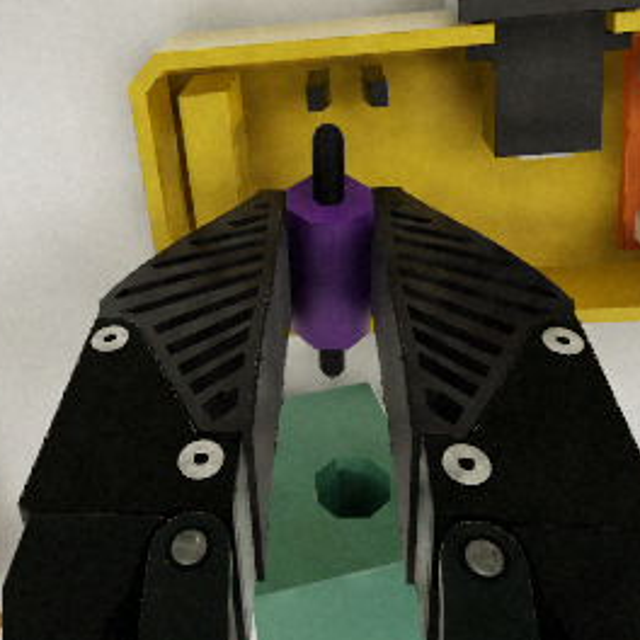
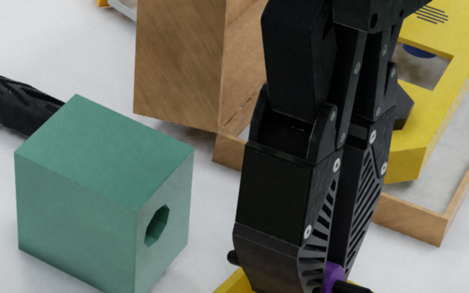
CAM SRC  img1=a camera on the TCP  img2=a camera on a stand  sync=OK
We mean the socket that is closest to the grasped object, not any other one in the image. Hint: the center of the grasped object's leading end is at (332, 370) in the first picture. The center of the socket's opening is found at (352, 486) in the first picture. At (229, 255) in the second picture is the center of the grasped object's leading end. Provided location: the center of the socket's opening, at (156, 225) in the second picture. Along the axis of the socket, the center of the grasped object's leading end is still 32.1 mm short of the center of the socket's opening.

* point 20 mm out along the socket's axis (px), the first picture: (346, 414)
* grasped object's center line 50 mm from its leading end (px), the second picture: (342, 289)
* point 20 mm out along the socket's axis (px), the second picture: (199, 246)
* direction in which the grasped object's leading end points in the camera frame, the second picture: [-0.86, -0.22, 0.47]
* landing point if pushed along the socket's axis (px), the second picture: (160, 222)
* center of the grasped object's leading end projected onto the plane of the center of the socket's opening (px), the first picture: (342, 487)
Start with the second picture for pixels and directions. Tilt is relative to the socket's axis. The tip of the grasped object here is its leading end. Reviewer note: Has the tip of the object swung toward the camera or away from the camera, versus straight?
The tip has swung 10° away from the camera.
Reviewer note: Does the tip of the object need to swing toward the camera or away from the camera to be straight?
The tip needs to swing 10° toward the camera.
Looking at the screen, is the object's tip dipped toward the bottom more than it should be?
Yes
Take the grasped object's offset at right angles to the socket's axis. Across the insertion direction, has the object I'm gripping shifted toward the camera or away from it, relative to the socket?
It has shifted away from the camera.
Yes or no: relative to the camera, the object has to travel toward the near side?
Yes
